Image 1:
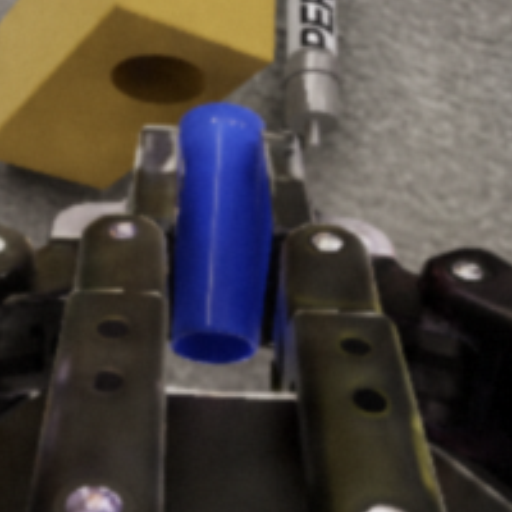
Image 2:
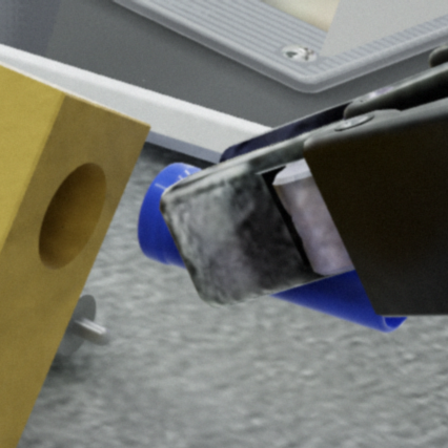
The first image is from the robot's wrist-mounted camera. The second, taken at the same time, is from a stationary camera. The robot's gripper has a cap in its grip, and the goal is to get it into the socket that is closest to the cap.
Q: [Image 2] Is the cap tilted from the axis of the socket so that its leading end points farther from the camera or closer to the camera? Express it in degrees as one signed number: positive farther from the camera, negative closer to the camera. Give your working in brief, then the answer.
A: If it were straight, the cap would be seen about 65° from end-on
It's seen about 62° from end-on
Its back end leans 65 - 62 = 3° closer to the camera, so its leading end points farther from the camera
=> 3
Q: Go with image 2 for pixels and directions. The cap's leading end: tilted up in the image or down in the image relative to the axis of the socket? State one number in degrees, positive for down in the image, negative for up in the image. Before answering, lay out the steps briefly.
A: Leading end at (162, 210)
30 mm back along its center line: (318, 260)
If it were straight, that would be at (315, 277)
The difference has a component of 17.5 px up in the image
At about 6.16 px/mm, that's 17.5 / 6.16 = 2.8 mm
Its back end leans asin(2.8 / 30) = 5° that way, so its leading end points down in the image
=> 5
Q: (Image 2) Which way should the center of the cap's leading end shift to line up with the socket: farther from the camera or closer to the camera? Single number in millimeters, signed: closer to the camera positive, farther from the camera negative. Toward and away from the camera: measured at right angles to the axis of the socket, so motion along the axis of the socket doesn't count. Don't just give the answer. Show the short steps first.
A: Image 2: leading end at (162, 210), socket at (72, 216)
Image 1: leading end at (221, 126), socket at (158, 80)
Let g be the gap along the axis, d the offset away from image 2's camera, and s the offset downward in image 2
s ≈ -7.1 mm
In image 2 it looks 13.4 mm out along the axis: 0.89 g + 0.45 d + 0.01 s = 13.4
In image 1 it looks 12.9 mm across the axis (right is positive): 0.87 d - 0.5 s = 12.9
Solving: g = 9.7 mm, d = 10.7 mm
=> 10.7
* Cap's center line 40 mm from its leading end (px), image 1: (214, 318)
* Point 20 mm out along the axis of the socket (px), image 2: (172, 261)
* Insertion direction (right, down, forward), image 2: [-0.79, -0.40, 0.47]
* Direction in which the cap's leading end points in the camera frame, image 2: [-0.80, -0.30, 0.52]
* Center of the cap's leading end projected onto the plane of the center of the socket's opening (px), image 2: (115, 189)
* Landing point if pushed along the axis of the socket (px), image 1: (223, 83)
